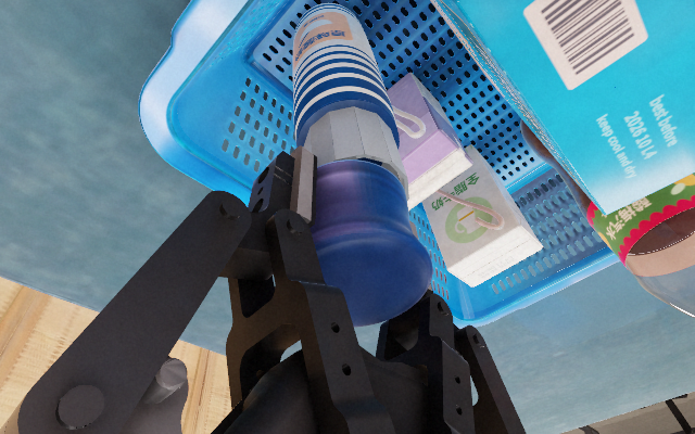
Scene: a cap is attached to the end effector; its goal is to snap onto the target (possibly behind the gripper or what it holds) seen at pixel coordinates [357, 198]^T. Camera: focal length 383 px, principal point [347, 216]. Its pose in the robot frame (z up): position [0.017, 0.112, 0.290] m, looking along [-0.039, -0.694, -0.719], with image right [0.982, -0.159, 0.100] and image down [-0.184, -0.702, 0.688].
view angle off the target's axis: 42°
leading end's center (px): [346, 209]
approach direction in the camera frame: [-0.10, -0.69, 0.72]

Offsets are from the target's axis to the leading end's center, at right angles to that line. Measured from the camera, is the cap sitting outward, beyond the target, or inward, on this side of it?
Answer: Outward

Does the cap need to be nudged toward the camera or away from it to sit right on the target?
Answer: Toward it

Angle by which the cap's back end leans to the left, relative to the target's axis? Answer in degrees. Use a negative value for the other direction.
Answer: 1

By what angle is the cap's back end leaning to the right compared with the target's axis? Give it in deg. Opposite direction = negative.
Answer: -1
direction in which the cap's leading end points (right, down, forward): [-0.09, -0.68, 0.73]

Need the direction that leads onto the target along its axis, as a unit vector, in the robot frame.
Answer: [0.00, 0.00, -1.00]

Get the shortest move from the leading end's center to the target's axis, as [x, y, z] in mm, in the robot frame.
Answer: [5.0, 3.0, 0.0]
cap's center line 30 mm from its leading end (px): [354, 270]
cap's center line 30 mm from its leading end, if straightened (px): [355, 270]

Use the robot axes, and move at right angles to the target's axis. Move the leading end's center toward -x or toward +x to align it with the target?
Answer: +x
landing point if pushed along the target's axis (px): [346, 206]

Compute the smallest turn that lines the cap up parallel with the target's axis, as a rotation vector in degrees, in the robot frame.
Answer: [1, 1, 0]
